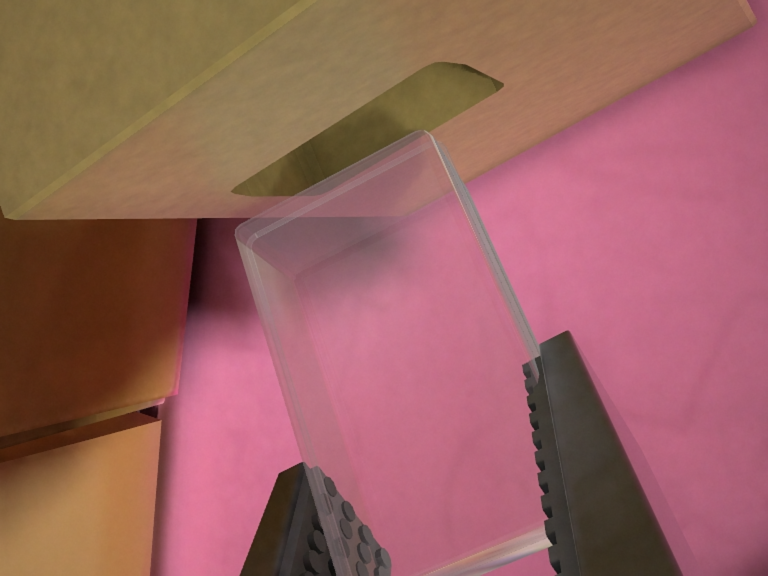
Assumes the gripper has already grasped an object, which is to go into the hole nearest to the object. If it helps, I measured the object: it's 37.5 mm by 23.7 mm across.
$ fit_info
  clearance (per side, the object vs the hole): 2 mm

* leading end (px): (351, 200)
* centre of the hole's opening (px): (369, 137)
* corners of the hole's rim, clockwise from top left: (221, 195), (440, 56), (512, 82), (317, 197)
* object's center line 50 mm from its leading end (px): (455, 475)
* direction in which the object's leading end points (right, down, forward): [-0.32, -0.84, 0.44]
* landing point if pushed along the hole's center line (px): (339, 172)
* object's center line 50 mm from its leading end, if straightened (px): (468, 477)
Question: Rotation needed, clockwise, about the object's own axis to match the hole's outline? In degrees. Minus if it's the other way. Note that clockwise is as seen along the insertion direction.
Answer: -16
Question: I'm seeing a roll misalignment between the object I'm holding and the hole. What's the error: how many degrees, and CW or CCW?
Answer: 16° CW
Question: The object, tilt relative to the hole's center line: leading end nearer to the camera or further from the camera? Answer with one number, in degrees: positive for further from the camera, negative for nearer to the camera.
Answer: 19
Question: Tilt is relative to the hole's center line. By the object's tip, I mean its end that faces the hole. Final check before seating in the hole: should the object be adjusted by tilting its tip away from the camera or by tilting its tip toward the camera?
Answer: It should be adjusted by tilting its tip 19° toward the camera.
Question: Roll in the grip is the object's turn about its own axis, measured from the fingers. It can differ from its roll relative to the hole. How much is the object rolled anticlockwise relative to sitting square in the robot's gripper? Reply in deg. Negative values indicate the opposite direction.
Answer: -5
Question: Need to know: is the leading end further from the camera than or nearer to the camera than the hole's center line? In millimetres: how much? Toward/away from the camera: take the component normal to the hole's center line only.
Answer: further, 11.6 mm
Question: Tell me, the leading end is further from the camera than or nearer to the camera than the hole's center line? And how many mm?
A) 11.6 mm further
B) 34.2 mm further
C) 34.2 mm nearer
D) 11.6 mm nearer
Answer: A
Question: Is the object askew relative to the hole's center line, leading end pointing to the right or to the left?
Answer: right
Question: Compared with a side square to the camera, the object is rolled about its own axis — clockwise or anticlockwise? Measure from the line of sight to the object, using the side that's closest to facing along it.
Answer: anticlockwise
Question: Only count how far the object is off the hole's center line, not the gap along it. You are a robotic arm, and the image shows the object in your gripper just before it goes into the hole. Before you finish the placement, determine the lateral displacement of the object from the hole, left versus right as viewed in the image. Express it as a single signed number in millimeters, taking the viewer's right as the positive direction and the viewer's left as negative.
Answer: -6.9 mm
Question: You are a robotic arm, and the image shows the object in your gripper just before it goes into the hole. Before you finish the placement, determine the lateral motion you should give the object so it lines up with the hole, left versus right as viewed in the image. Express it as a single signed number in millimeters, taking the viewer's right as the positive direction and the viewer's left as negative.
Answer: +6.9 mm
